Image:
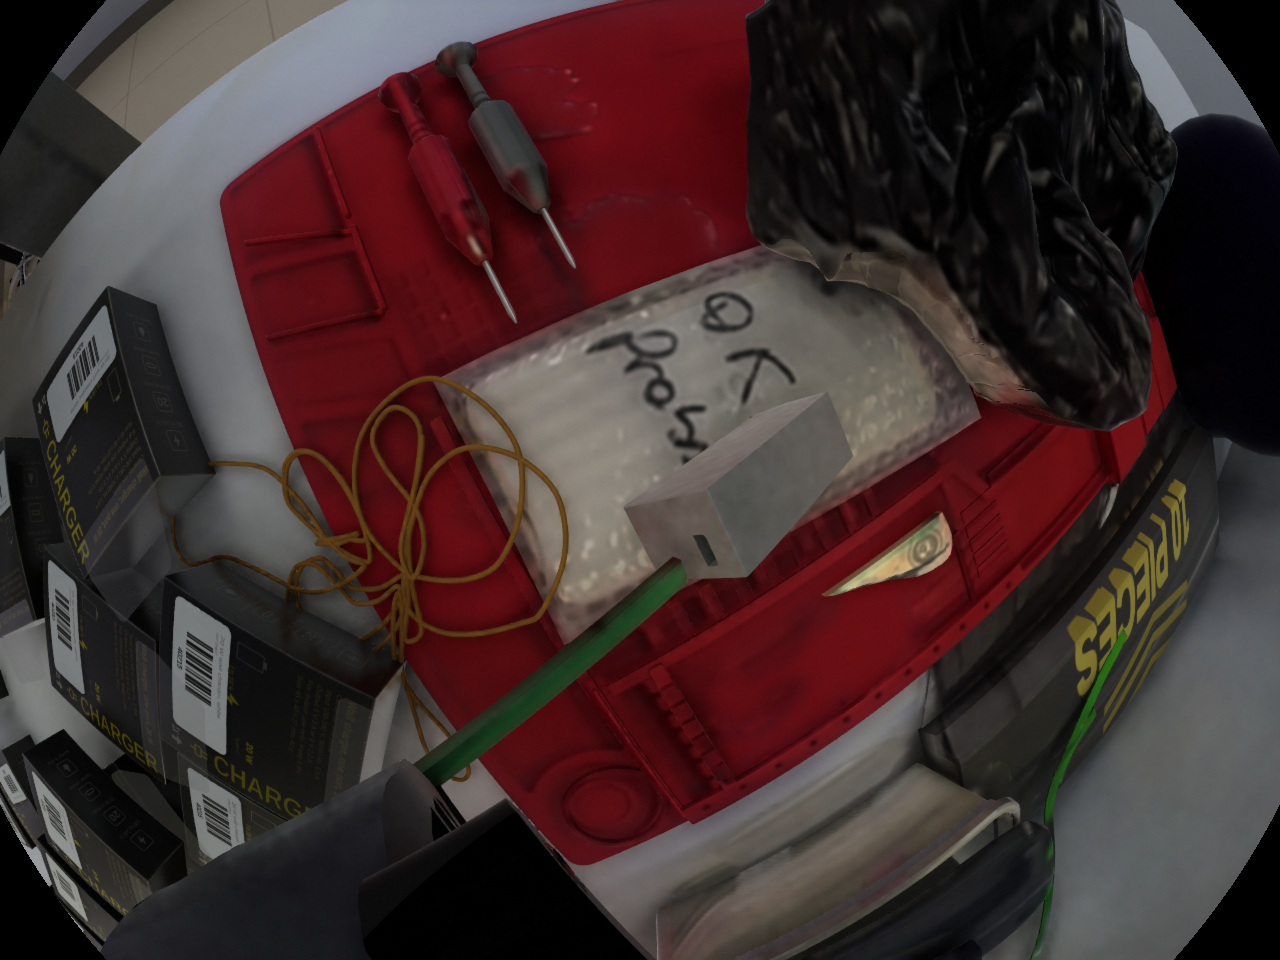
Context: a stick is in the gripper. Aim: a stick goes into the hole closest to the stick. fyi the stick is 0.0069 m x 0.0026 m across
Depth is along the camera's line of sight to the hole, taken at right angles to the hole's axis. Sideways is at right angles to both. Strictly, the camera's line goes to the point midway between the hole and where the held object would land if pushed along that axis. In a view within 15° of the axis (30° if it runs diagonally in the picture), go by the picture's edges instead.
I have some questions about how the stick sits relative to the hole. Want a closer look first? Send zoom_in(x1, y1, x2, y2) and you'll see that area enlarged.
zoom_in(590, 500, 750, 660)
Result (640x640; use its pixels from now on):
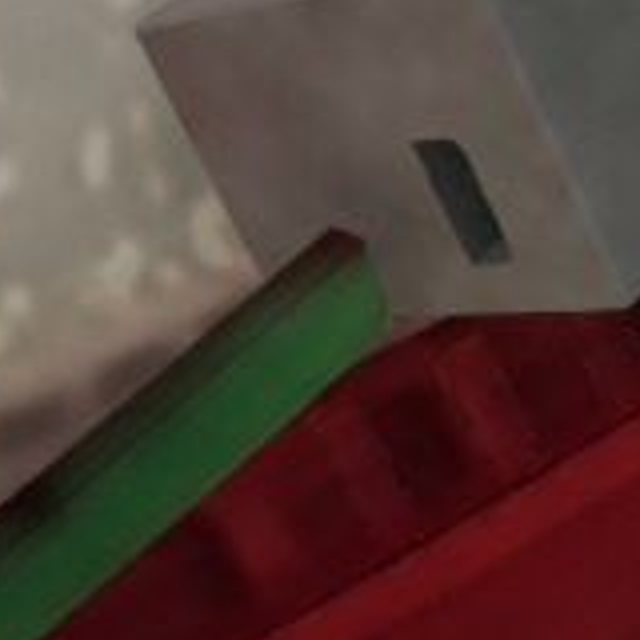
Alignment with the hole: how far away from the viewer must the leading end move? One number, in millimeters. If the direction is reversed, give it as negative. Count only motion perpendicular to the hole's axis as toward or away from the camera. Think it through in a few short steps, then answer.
Leading end at [377, 274], hole at [464, 202]
Gap along the axis ≈ 2.9 mm
Pushed straight in, it lands at [409, 245]
Its miss has a component of 69.5 px away from the viewer
Scale that way ≈ 11.57 px/mm
Offset = 69.5 / 11.57 = 6.0 mm
=> -6.0
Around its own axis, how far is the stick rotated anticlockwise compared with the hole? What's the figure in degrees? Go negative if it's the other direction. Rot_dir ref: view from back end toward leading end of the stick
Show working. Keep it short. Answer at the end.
Across its leading end, its midline runs from [357, 266] to [396, 282]
Matched to the hole, that would run from [360, 275] to [394, 273]
So it's rolled about 25° clockwise
=> -25
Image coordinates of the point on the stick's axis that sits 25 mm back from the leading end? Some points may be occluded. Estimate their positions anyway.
[47, 557]
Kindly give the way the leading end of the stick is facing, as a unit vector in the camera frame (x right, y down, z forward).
[0.65, -0.42, 0.63]
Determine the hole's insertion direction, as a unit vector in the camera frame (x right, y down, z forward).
[0.66, -0.44, 0.61]
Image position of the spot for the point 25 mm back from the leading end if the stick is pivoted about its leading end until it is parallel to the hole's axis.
[45, 562]
